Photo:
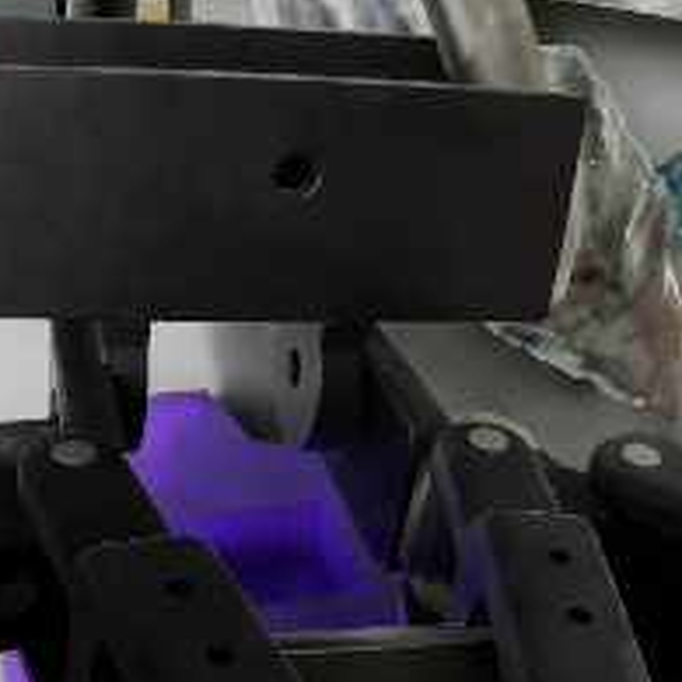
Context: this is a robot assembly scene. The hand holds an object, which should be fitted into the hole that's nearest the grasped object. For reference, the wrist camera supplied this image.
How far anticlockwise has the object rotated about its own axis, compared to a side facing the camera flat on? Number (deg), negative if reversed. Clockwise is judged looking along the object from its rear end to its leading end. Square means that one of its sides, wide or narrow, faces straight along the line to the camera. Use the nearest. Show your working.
Across its leading end, its midline runs from (85, 440) to (324, 439)
Square to the camera, that would run from (86, 424) to (328, 454)
So it's rolled about 14° anticlockwise
=> +14
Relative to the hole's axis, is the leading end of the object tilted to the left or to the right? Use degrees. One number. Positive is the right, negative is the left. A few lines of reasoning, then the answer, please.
Leading end at (207, 440)
50 mm back along its center line: (245, 107)
If it were straight, that would be at (182, 105)
The difference has a component of 61.9 px to the right
At about 7.63 px/mm, that's 61.9 / 7.63 = 8.1 mm
Its rear end leans asin(8.1 / 50) = 9° that way, so its leading end points to the left
=> -9
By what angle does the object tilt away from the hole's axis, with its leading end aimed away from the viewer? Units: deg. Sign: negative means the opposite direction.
+1
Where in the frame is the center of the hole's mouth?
(225, 558)
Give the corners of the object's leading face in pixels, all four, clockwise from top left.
(82, 419), (314, 419), (334, 460), (88, 462)
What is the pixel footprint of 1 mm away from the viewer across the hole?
3.7
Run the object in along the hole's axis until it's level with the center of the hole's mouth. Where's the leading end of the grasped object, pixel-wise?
(213, 557)
